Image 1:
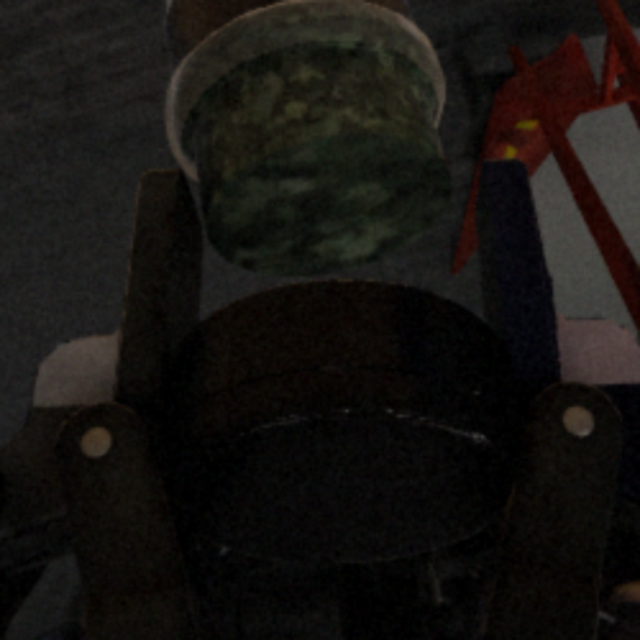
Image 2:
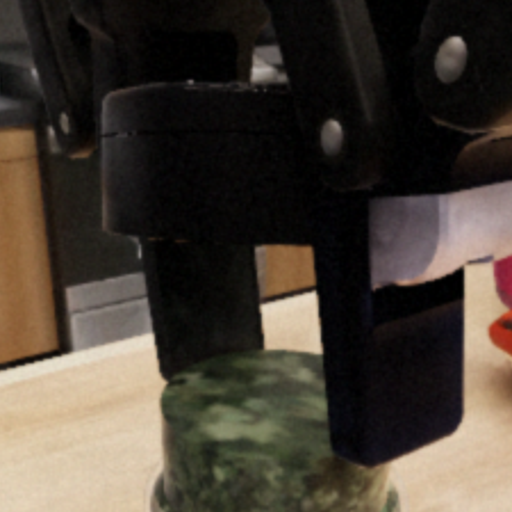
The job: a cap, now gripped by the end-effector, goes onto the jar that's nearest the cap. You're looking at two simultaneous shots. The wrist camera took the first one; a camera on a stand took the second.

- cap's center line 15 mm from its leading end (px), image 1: x=342, y=469

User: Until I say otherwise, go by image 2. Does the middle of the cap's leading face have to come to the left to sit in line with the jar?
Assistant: no
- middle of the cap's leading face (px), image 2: x=258, y=234
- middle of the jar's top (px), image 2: x=277, y=398
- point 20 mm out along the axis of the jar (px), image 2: x=281, y=288

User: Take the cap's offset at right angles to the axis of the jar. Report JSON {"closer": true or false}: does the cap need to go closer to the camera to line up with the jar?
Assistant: {"closer": true}

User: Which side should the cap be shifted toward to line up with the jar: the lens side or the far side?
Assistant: the lens side

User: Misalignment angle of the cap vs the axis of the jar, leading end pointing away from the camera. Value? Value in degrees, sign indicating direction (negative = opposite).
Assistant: -13

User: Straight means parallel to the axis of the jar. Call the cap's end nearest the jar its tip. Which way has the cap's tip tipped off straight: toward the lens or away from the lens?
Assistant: Toward the lens, by 13°.
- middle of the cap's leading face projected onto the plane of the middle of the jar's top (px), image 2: x=255, y=391

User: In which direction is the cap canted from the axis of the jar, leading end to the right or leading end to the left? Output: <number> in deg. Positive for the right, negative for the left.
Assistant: -2

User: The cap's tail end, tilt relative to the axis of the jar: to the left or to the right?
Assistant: right
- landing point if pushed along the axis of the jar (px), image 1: x=306, y=222
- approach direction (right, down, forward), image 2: [0.02, 0.86, 0.52]
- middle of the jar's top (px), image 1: x=330, y=212
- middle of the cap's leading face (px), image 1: x=339, y=377
